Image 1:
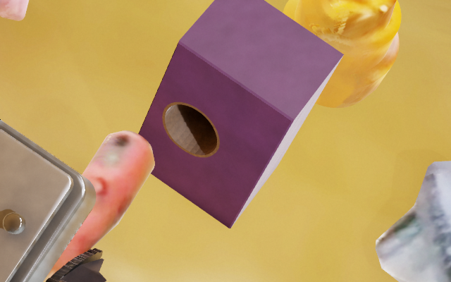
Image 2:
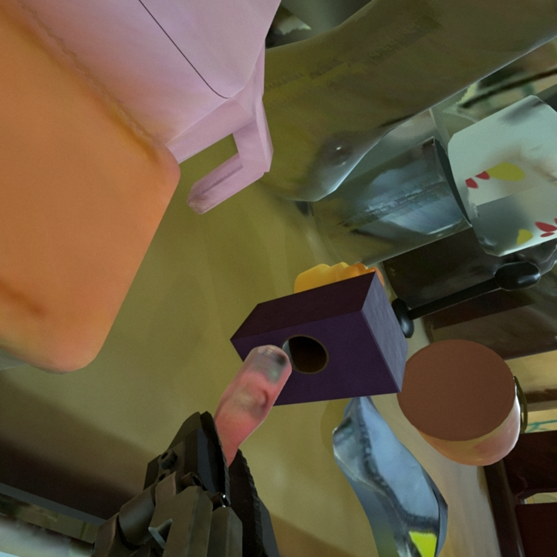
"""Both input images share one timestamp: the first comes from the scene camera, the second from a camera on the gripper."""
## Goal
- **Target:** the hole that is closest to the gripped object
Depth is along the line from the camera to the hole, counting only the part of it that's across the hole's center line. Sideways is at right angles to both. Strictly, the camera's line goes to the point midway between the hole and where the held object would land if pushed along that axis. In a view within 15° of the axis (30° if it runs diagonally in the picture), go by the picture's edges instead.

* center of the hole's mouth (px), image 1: [191, 130]
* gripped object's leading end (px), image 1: [136, 143]
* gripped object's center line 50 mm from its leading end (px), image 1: [69, 244]
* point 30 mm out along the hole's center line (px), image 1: [150, 180]
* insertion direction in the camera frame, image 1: [0.50, -0.63, 0.59]
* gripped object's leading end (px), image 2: [274, 355]
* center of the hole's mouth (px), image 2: [304, 355]
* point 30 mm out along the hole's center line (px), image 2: [284, 394]
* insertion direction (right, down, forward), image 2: [0.36, -0.47, 0.81]
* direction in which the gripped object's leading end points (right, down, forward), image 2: [0.43, -0.57, 0.70]
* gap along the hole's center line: 17 mm
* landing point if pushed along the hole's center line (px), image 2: [286, 335]
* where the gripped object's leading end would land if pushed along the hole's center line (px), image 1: [159, 115]
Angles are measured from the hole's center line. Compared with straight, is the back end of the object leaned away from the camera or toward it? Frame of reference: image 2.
Away from the camera
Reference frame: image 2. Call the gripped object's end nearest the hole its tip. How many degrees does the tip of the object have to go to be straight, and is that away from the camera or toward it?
9°, away from the camera
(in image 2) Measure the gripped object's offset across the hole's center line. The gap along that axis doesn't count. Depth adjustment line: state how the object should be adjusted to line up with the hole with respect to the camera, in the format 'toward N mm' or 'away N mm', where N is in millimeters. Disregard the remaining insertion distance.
away 6 mm
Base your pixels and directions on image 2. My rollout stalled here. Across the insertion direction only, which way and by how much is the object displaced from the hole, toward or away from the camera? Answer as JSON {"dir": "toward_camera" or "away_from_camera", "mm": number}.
{"dir": "toward_camera", "mm": 6}
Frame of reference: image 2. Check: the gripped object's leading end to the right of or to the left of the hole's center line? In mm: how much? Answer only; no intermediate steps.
left, 13 mm
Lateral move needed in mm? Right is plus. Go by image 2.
13 mm
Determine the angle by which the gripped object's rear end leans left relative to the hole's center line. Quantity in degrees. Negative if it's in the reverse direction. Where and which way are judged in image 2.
+1
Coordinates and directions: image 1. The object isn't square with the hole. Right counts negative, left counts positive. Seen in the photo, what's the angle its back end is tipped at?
-6°
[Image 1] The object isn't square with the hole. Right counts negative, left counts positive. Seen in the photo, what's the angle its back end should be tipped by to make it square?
6°
